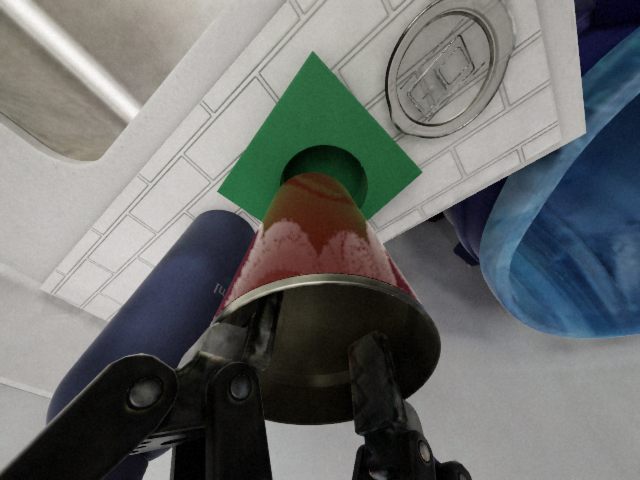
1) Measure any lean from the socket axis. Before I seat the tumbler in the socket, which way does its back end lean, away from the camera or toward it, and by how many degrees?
Toward the camera, by 4 degrees.
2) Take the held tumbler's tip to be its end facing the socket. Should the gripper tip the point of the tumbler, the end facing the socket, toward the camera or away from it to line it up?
Toward the camera
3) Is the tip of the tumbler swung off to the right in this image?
No.
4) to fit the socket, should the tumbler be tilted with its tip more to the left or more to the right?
right
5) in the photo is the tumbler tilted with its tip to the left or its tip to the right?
left
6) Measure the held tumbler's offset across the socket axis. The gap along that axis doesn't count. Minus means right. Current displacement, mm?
9.7 mm
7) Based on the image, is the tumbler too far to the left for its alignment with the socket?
Yes
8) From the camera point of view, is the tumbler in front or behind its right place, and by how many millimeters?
Behind, 17.3 mm
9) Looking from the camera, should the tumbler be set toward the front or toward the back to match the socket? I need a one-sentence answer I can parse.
It should be set toward the front.
